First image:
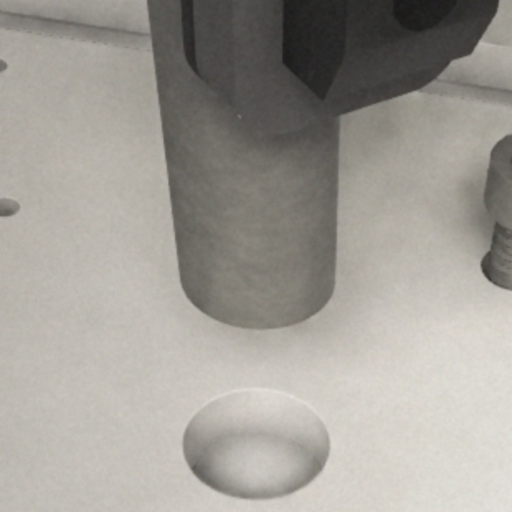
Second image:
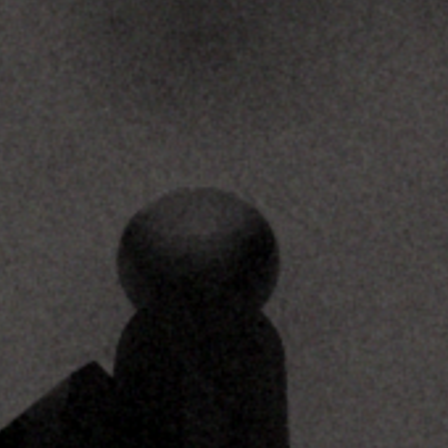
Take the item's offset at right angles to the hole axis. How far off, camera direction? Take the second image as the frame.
2 mm too close to the camera.

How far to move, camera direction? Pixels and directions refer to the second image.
2 mm away from the camera.

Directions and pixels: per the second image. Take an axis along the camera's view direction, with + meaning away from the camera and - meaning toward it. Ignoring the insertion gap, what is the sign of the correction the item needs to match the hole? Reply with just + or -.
+
